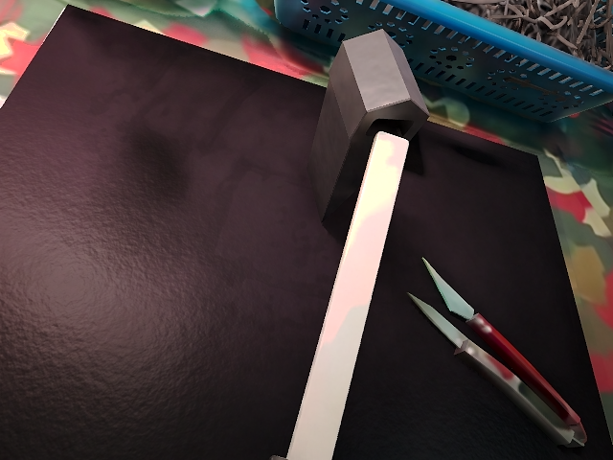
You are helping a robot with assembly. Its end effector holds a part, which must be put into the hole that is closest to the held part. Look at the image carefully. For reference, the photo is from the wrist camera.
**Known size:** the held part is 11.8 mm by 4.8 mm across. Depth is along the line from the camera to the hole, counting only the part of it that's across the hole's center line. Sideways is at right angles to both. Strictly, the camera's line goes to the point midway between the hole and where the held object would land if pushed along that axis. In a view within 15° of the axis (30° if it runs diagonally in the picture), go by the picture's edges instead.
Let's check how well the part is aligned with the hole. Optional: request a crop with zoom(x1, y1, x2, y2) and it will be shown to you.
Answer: zoom(350, 90, 540, 280)
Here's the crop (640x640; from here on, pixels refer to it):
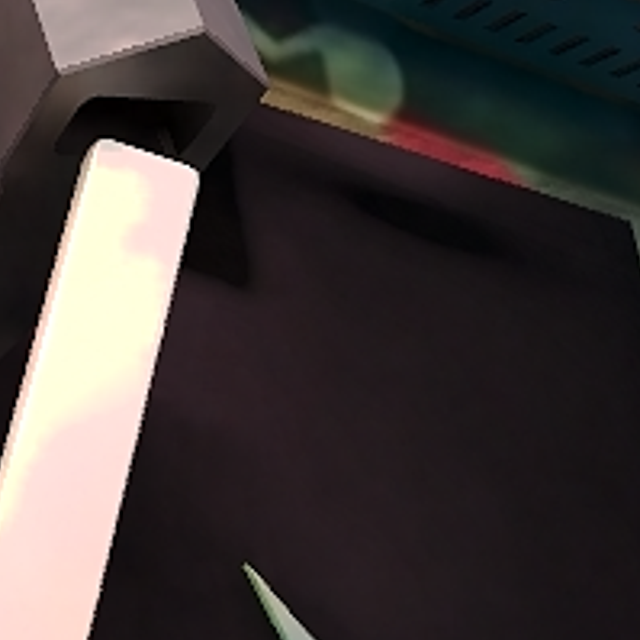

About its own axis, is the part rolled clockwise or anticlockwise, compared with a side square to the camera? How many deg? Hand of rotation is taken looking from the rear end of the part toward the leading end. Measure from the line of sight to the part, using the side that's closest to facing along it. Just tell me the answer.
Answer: 10° clockwise

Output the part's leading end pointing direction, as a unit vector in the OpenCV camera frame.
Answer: [0.28, -0.91, 0.31]

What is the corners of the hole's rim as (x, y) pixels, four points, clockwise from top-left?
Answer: (86, 94), (222, 102), (178, 160), (46, 155)

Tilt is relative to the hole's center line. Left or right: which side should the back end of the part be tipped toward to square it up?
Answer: Right

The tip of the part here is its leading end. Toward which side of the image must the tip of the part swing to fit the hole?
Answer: Left

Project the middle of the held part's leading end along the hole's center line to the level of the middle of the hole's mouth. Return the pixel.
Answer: (131, 127)

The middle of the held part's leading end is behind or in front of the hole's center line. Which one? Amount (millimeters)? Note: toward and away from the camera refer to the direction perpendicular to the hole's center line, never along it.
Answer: 0 mm

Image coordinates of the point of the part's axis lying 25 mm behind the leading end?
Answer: (88, 374)

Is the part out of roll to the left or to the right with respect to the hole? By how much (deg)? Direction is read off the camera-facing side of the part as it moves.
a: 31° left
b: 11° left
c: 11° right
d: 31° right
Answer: b
